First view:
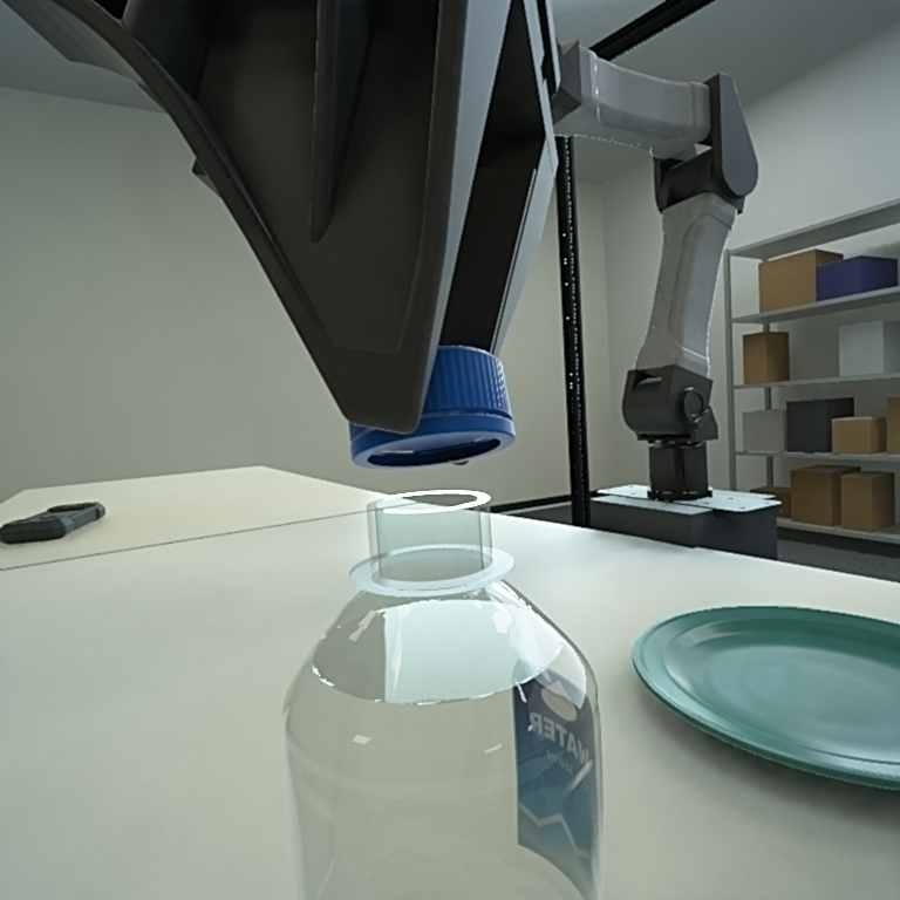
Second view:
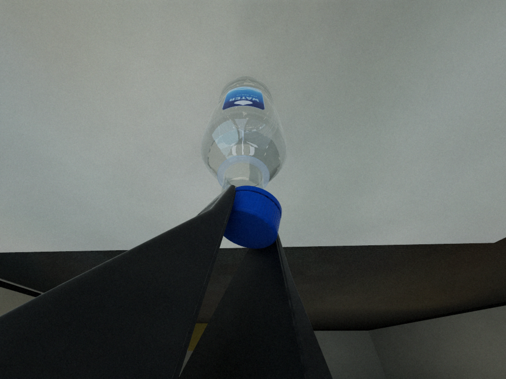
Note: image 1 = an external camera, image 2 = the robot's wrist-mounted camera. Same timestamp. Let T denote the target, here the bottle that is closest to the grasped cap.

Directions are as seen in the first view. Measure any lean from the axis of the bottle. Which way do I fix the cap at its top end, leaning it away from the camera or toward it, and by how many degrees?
Toward the camera, 15°

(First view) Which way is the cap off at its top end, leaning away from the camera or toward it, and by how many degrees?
Away from the camera, 15°

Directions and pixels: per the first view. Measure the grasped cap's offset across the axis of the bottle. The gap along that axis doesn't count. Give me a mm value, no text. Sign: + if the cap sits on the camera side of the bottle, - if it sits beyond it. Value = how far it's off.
5.4

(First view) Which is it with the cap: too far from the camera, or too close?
Too close to the camera, 5.4 mm.
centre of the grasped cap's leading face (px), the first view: (434, 452)
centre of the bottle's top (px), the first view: (428, 500)
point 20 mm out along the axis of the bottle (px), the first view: (421, 397)
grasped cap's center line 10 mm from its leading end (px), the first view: (427, 400)
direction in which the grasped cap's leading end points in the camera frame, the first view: [0.14, 0.97, -0.19]
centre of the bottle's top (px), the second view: (242, 193)
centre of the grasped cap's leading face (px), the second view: (252, 207)
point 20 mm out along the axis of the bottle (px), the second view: (241, 223)
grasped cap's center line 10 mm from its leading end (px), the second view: (247, 222)
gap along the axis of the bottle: 9.6 mm
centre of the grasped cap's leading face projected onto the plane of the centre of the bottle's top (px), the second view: (252, 194)
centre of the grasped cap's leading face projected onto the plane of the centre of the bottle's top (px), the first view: (437, 504)

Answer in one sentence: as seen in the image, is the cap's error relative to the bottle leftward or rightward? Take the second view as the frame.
Its error is rightward.

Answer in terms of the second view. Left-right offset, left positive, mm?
-5.6 mm

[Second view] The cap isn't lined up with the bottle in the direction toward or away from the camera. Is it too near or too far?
Too far

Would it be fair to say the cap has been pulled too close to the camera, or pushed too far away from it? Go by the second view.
pushed
